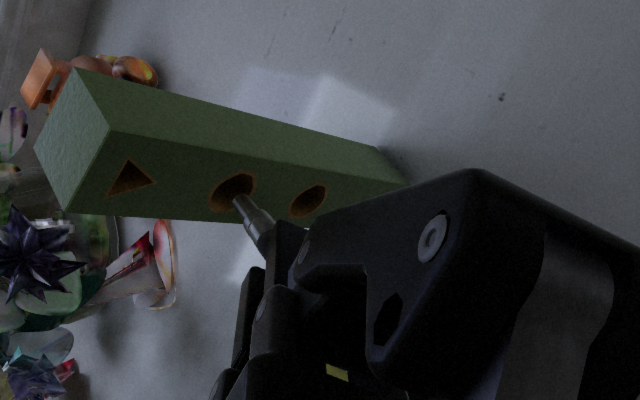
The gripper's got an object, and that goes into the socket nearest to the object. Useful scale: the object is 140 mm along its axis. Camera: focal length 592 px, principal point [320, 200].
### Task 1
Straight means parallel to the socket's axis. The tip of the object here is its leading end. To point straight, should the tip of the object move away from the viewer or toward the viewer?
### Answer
toward

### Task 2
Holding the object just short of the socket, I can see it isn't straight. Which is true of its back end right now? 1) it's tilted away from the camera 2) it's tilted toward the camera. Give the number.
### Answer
2

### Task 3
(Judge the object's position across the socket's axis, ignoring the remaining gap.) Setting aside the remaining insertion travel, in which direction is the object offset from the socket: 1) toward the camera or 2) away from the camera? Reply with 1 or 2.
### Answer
1

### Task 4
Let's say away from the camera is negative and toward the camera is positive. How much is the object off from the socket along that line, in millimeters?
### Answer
+2 mm

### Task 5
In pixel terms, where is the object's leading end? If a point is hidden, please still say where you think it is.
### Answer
[240, 200]

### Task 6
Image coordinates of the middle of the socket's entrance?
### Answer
[233, 192]

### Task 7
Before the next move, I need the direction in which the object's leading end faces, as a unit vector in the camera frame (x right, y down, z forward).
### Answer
[-0.51, -0.54, 0.67]

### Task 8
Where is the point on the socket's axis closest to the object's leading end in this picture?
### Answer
[241, 204]

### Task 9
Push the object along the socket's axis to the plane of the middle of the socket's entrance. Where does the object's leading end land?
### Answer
[231, 188]
